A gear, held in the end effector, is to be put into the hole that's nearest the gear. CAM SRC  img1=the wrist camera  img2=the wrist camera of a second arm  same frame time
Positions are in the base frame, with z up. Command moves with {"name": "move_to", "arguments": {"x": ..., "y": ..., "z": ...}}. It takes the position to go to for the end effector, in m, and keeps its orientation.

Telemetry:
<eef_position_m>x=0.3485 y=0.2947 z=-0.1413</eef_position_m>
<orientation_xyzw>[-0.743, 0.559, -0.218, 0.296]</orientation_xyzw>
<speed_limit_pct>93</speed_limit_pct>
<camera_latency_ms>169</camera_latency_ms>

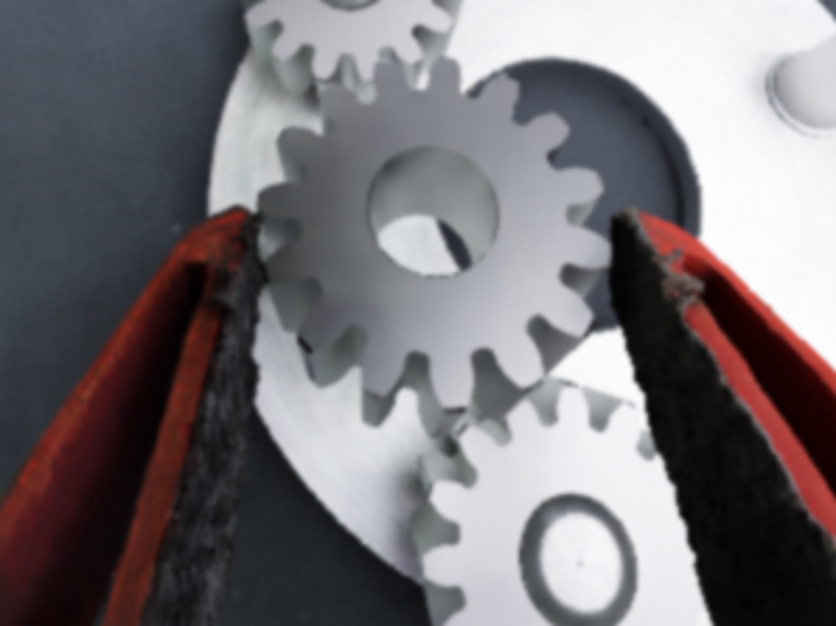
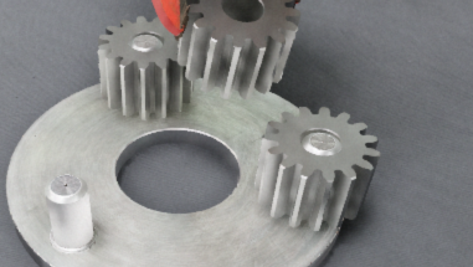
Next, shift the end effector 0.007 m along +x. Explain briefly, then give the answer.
Now at x=0.3485 y=0.2947 z=-0.1413
Move by x=0.0070 y=0.0000 z=0.0000
x: 0.3485 + 0.0070 = 0.3555
y: 0.2947 + 0.0000 = 0.2947
z: -0.1413 + 0.0000 = -0.1413
Answer: {"name": "move_to", "arguments": {"x": 0.3555, "y": 0.2947, "z": -0.1413}}
